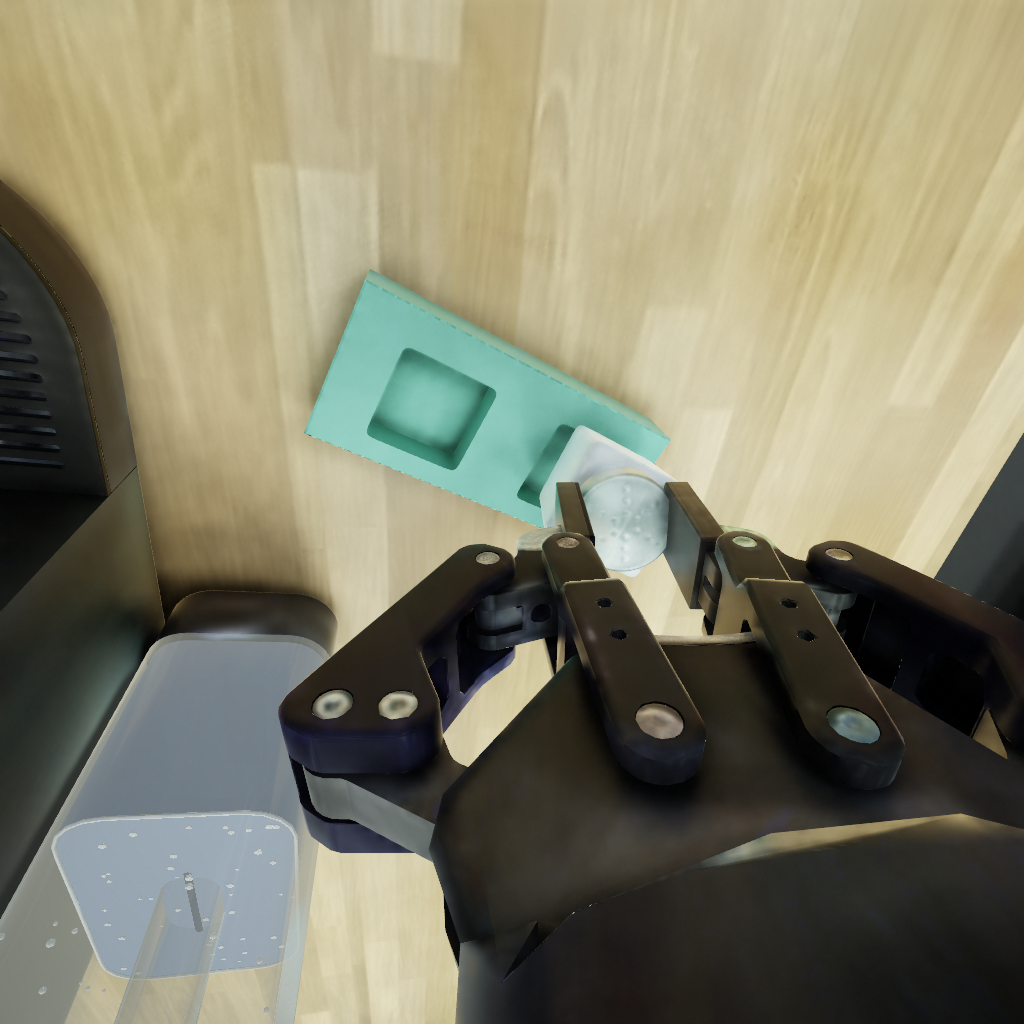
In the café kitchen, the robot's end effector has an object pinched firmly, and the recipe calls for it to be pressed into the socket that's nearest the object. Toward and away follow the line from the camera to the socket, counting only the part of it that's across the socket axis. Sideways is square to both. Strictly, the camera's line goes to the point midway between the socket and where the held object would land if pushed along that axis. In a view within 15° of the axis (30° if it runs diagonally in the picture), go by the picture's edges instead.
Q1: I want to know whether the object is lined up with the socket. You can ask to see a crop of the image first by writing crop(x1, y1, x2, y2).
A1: crop(460, 290, 800, 630)
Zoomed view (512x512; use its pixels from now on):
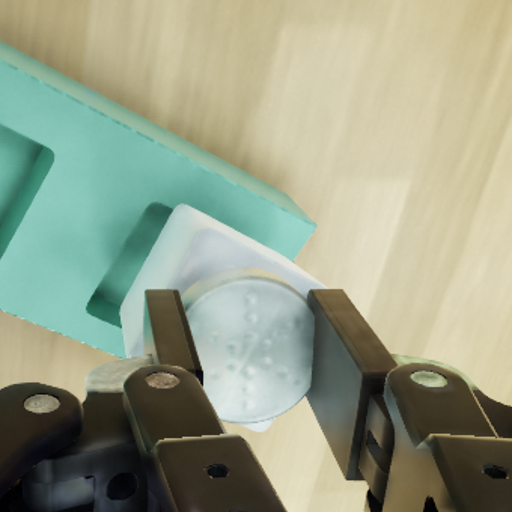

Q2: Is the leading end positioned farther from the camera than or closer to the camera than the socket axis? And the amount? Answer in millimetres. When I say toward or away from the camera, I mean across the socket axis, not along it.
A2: Closer, 0.4 mm

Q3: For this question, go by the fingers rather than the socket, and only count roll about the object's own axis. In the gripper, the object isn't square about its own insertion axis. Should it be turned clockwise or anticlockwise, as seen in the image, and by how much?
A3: anticlockwise, 28°

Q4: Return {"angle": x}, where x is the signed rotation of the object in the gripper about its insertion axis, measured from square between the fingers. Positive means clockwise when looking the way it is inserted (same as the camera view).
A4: {"angle": 28}

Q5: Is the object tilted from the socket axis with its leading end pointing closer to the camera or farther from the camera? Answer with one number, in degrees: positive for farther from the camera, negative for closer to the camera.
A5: 19

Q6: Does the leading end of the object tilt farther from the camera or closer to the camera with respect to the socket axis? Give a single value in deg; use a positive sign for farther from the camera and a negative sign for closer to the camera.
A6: 19

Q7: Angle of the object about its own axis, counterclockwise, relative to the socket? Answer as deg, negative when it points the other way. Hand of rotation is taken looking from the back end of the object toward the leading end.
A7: 1
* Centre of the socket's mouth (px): [172, 283]
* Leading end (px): [203, 287]
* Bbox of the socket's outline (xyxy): [81, 198, 264, 357]
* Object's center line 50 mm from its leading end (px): [234, 333]
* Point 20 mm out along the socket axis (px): [191, 318]
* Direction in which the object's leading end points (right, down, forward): [0.01, -0.25, 0.97]
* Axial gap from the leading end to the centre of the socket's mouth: 10.4 mm
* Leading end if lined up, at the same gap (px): [182, 300]
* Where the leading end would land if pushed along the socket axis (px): [193, 269]
